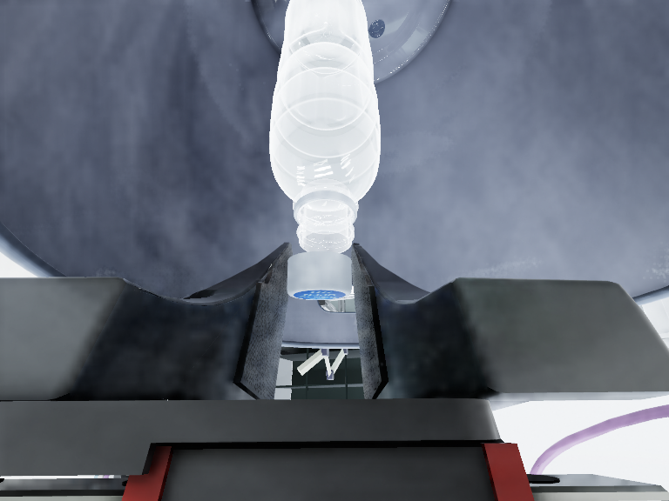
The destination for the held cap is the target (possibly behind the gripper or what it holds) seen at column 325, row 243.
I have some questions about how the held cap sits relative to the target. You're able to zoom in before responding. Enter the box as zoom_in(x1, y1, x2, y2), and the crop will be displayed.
zoom_in(250, 190, 370, 310)
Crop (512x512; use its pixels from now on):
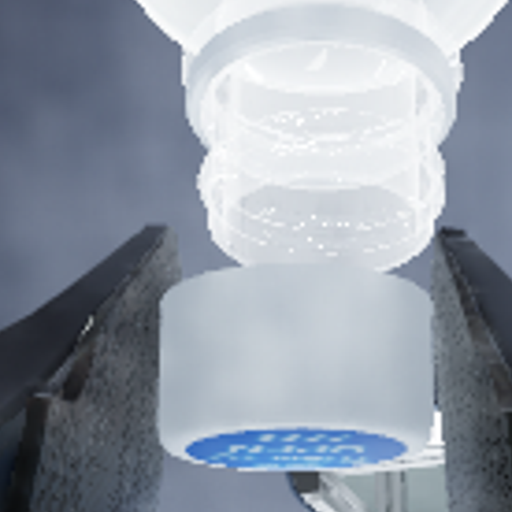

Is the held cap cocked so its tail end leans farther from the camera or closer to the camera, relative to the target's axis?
farther

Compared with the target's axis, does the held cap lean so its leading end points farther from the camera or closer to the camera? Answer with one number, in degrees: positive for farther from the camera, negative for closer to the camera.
-8

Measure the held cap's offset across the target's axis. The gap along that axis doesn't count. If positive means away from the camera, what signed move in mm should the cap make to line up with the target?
-9.1 mm

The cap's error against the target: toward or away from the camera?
Away
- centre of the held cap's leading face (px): (297, 307)
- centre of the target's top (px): (322, 231)
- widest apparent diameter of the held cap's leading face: 271 px
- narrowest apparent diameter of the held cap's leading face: 83 px
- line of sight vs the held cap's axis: 72°
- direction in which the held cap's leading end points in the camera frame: [-0.02, -0.94, 0.34]
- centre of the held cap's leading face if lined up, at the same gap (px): (322, 270)
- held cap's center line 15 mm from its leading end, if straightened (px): (296, 432)
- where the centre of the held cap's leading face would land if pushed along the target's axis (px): (297, 270)
